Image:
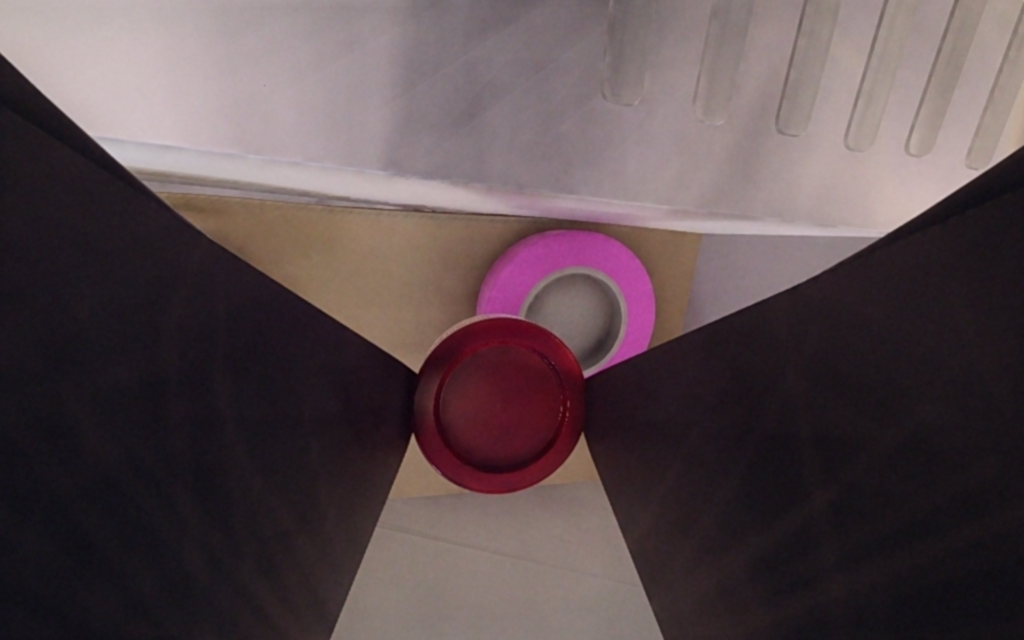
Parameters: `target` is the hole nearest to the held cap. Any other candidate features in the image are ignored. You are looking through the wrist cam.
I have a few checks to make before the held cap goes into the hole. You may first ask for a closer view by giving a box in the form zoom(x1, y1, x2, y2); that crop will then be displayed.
zoom(100, 120, 620, 640)
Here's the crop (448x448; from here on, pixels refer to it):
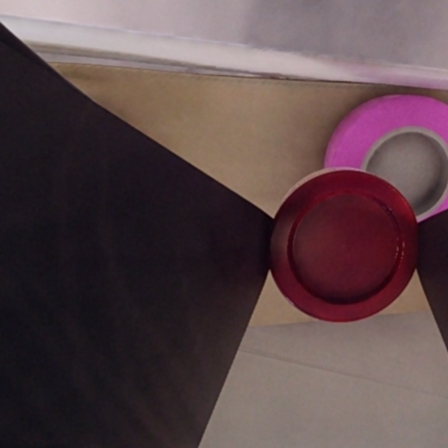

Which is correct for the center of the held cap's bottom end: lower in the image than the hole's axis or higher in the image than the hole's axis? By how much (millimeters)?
4.4 mm lower

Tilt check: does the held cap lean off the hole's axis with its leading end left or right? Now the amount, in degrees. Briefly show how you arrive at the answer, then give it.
Leading end at (340, 232)
10 mm back along its center line: (344, 241)
If it were straight, that would be at (346, 247)
The difference has a component of 1.5 px left
At about 3.25 px/mm, that's 1.5 / 3.25 = 0.5 mm
Its tail end leans asin(0.5 / 10) = 3° that way, so its leading end points right
Answer: 3 degrees right

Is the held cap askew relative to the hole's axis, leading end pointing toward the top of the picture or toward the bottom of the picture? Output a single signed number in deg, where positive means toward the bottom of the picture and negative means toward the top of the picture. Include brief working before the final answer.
Leading end at (340, 232)
10 mm back along its center line: (344, 241)
If it were straight, that would be at (346, 247)
The difference has a component of 6.6 px toward the top of the picture
At about 2.95 px/mm, that's 6.6 / 2.95 = 2.2 mm
Its tail end leans asin(2.2 / 10) = 13° that way, so its leading end points toward the bottom of the picture
Answer: 13
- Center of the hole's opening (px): (408, 177)
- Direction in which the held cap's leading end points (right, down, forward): [-0.16, -0.04, 0.99]
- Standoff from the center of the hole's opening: 44.0 mm
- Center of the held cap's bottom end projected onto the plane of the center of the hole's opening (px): (325, 191)
